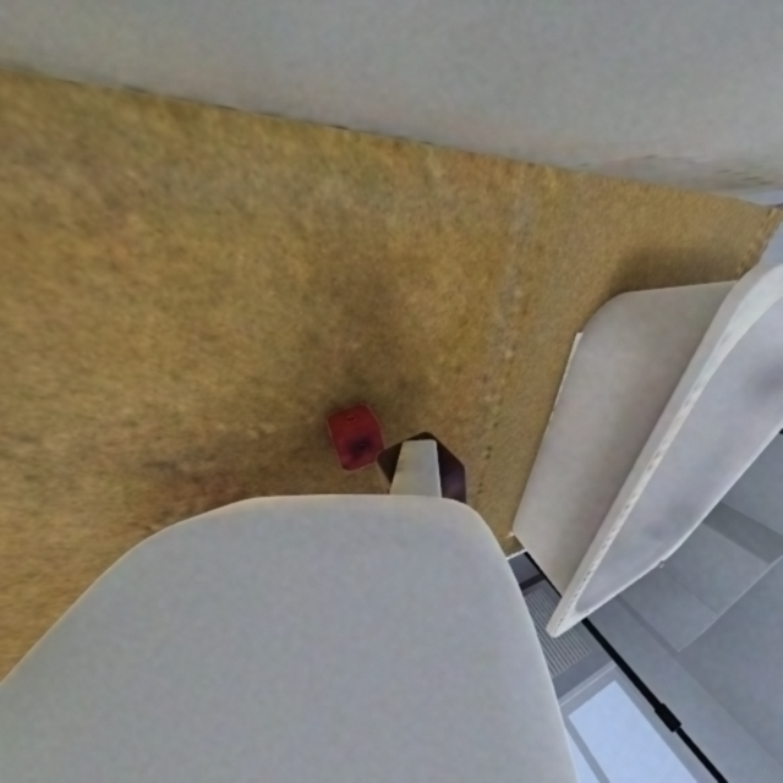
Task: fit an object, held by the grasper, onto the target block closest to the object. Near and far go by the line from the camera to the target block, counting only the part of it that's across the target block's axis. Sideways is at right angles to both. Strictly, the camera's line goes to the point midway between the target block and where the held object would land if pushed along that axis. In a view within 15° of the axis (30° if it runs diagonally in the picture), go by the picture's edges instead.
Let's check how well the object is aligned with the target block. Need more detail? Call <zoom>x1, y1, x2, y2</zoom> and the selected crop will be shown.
<zoom>290, 320, 460, 490</zoom>
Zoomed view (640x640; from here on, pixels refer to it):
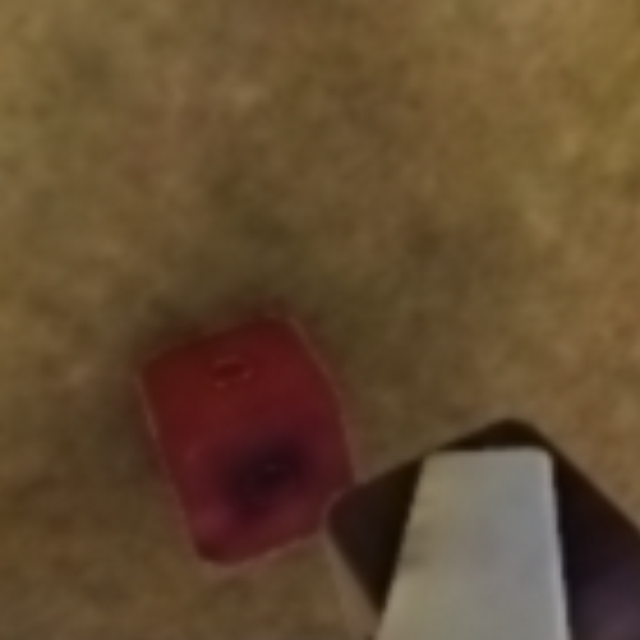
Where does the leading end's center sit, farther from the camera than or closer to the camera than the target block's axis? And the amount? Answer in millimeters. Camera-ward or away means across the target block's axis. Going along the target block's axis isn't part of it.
closer, 2.0 mm
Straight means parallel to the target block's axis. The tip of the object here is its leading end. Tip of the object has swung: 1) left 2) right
1
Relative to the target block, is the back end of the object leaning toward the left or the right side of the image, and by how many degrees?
Toward the right side, 3.5 degrees
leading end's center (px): (434, 532)
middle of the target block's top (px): (271, 487)
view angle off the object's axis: 48.1°
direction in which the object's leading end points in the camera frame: [-0.42, -0.40, 0.82]
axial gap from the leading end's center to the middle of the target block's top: 31.2 mm
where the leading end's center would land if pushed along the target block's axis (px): (364, 424)
